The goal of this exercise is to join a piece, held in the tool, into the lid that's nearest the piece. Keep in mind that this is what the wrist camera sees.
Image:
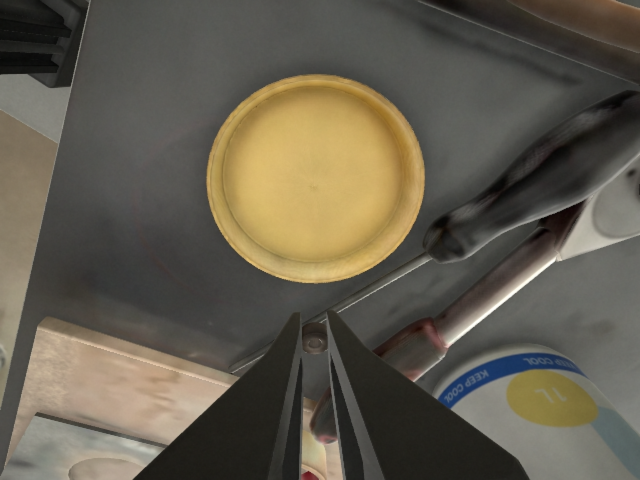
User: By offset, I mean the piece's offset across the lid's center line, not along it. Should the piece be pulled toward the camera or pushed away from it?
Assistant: pulled
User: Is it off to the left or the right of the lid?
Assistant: left
